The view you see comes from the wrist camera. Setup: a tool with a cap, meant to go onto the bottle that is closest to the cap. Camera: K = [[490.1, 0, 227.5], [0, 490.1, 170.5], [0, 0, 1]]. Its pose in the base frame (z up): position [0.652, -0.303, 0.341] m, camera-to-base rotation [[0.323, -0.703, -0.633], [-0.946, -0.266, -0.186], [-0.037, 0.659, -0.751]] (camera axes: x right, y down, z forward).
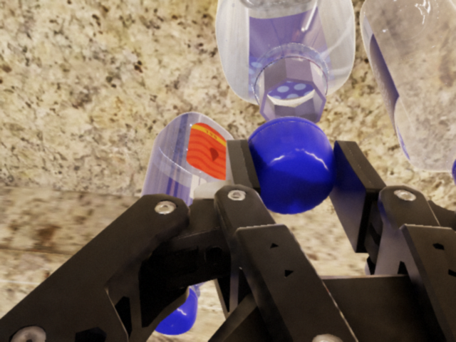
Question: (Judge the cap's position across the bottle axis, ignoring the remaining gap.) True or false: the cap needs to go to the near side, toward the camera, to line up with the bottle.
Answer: True
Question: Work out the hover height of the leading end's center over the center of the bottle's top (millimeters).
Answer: 24.4 mm
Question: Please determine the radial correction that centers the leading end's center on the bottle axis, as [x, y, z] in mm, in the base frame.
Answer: [4.2, -2.7, 0.0]
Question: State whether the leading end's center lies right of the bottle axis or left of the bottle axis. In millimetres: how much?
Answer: Left, 4.3 mm
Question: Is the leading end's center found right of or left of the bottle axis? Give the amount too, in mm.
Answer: Left, 4.3 mm
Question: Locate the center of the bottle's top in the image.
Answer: (292, 106)
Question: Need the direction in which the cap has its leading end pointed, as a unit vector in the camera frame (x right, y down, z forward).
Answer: [-0.05, -0.61, 0.79]
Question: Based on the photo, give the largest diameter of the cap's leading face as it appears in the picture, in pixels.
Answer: 86 px
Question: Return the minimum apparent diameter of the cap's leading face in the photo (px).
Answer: 68 px
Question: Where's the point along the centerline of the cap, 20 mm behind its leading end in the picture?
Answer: (293, 185)
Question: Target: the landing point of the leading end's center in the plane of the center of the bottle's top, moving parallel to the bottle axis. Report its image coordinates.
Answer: (282, 112)
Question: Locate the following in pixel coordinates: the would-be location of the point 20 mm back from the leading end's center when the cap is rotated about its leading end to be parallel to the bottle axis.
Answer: (288, 188)
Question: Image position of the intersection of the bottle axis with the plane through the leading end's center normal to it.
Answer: (296, 144)
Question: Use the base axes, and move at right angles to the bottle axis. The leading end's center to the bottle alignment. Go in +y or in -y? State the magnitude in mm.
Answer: -y, 2.7 mm
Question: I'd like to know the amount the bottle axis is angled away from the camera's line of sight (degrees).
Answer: 34 degrees
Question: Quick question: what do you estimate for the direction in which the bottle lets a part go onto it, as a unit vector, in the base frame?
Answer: [0.00, 0.00, -1.00]
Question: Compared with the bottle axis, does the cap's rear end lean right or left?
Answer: Right
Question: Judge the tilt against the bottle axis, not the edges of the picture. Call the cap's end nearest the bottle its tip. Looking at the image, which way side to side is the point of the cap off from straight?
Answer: Left
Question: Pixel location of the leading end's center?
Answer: (285, 151)
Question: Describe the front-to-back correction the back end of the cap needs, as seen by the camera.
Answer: Leaning away from the camera
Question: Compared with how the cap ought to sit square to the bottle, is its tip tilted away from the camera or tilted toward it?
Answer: Away from the camera
